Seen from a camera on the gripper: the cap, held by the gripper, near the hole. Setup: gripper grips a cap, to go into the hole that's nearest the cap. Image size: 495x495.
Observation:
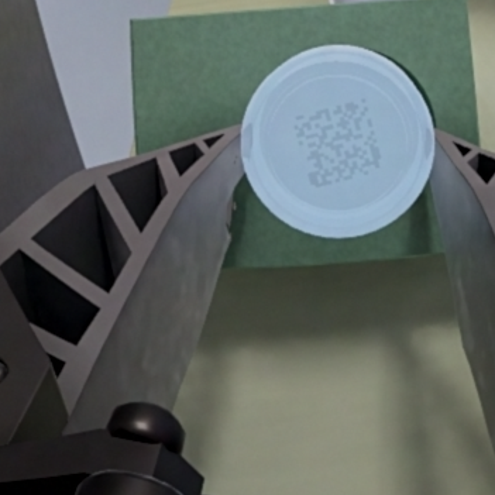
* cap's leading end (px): (338, 134)

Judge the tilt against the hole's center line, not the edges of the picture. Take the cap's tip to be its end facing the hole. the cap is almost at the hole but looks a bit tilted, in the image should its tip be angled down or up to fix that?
its tip should be angled down.
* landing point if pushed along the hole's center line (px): (339, 133)
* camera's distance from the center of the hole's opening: 12.5 cm
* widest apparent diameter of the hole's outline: 177 px
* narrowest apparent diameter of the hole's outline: 174 px

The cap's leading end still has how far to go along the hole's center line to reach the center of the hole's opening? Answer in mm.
Unclear when looking along the axis: about 0 to 9 mm. A look from the side would help.

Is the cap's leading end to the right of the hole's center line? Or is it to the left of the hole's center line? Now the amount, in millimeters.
left, 2 mm

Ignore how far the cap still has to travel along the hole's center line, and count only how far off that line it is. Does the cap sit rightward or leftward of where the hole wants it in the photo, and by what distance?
Leftward, 2 mm
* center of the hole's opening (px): (348, 134)

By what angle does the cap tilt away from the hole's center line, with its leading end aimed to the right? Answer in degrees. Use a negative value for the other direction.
1
